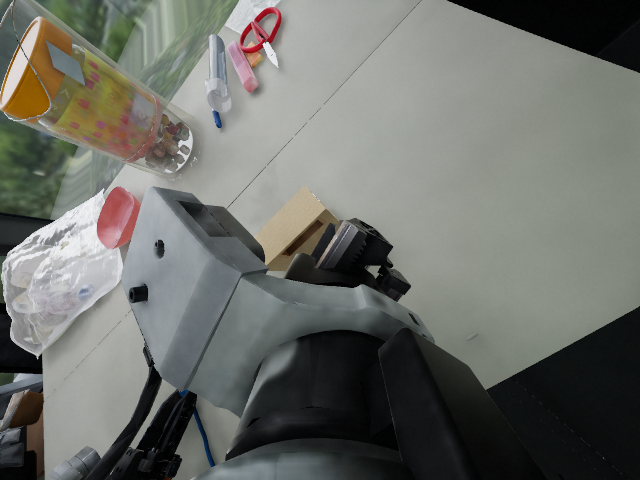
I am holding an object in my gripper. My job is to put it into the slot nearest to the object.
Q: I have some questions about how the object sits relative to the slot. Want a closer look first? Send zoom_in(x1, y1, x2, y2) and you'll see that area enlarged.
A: zoom_in(230, 160, 390, 320)
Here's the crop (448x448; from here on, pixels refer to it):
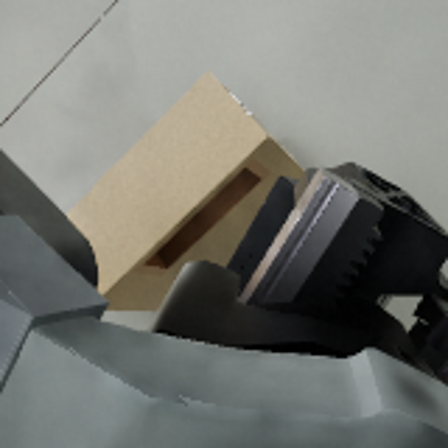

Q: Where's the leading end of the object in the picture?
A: (249, 250)

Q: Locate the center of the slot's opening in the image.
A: (204, 221)

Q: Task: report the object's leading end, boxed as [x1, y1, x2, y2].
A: [194, 175, 305, 321]

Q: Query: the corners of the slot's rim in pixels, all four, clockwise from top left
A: (143, 264), (245, 167), (262, 179), (167, 268)

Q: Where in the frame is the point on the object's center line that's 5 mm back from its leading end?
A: (260, 259)

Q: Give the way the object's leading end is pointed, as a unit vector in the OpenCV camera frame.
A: [-0.71, -0.56, 0.42]

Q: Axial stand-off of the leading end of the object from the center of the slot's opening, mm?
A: 33.2 mm

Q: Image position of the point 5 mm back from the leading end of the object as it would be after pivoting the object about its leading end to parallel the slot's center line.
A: (258, 262)

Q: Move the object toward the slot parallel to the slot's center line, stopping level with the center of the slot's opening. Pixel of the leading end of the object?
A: (194, 180)

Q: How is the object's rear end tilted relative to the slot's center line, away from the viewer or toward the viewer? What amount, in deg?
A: toward, 5°

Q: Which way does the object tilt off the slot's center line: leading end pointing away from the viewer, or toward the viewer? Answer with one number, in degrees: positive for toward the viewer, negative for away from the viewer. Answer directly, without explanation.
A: -5

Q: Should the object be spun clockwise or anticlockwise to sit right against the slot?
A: clockwise

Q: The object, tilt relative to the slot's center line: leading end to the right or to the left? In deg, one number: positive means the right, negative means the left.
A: -11

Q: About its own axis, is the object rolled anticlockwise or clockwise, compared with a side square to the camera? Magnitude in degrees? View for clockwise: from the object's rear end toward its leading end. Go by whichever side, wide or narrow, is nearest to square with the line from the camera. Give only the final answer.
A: anticlockwise, 21°

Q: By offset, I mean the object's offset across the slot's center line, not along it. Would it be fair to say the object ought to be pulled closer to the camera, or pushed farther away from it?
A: pushed

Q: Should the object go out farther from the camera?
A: Yes
